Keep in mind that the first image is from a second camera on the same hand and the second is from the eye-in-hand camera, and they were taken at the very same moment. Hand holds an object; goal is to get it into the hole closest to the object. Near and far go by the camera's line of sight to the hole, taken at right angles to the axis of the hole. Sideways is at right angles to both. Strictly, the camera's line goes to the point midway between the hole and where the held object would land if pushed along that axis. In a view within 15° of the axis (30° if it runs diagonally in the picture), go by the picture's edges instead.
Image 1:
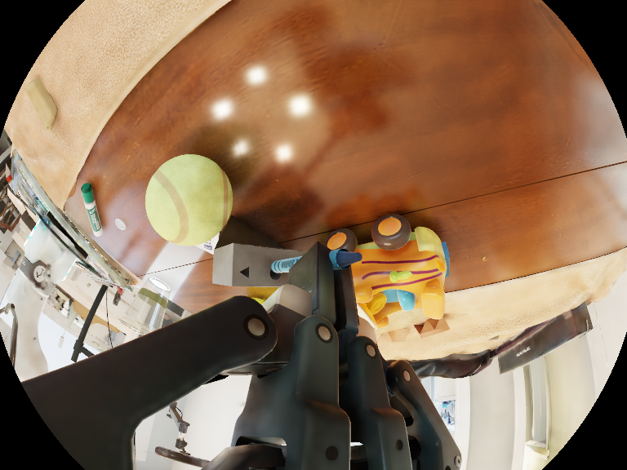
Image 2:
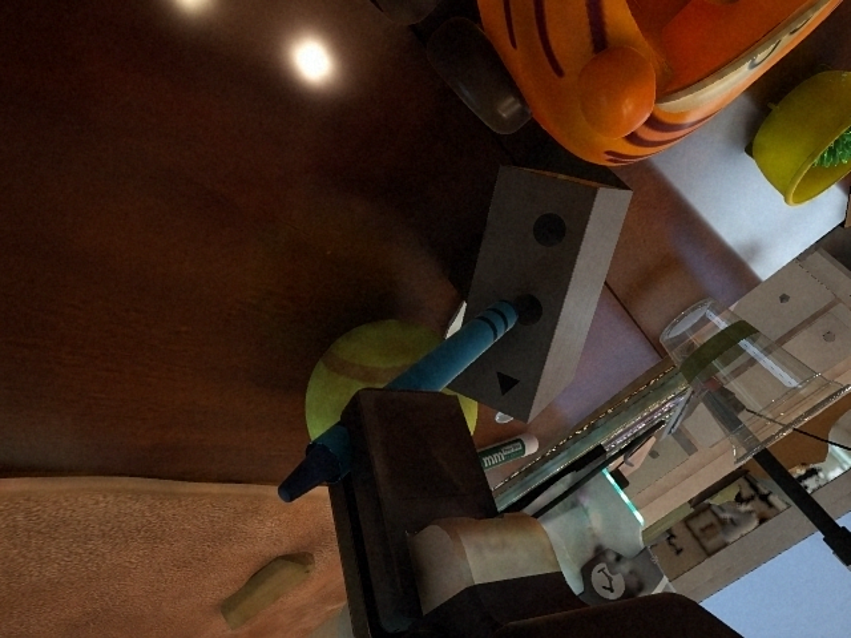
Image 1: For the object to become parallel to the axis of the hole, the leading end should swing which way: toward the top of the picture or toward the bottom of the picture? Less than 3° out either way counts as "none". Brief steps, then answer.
Leading end at [276, 266]
50 mm back along its center line: [313, 262]
If it were straight, that would be at [329, 262]
The difference has a component of 0.9 px toward the top of the picture
At about 2.09 px/mm, that's 0.9 / 2.09 = 0.4 mm
Its rear end leans asin(0.4 / 50) = 0° that way
So: none
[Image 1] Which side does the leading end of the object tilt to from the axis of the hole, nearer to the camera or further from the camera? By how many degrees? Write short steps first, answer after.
Leading end at [276, 266]
50 mm back along its center line: [313, 262]
If it were straight, that would be at [329, 262]
The difference has a component of 14.6 px nearer to the camera
At about 1.53 px/mm, that's 14.6 / 1.53 = 9.5 mm
Its rear end leans asin(9.5 / 50) = 11° that way, so its leading end points further from the camera
So: 11° further
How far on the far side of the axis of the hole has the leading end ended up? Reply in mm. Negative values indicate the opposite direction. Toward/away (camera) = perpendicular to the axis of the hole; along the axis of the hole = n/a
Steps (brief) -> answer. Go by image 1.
Image 1: leading end at [276, 266], hole at [275, 273]
Image 2: leading end at [505, 312], hole at [526, 309]
Let g be the gap along the axis, d the offset away from image 1's camera, and s the offset downward in image 1
s ≈ -4.5 mm
In image 1 it looks 0.5 mm out along the axis: 0.52 g + 0.86 d + 0.02 s = 0.5
In image 2 it looks 5.4 mm out along the axis: 0.38 g - 0.57 d - 0.73 s = 5.4
Solving: g = 3.5 mm, d = -1.4 mm
So: -1.4
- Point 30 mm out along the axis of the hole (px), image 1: [302, 273]
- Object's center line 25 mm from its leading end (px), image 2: [460, 349]
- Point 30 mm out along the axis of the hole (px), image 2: [480, 331]
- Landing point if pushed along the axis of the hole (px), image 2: [510, 310]
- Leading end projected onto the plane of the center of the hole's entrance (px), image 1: [273, 267]
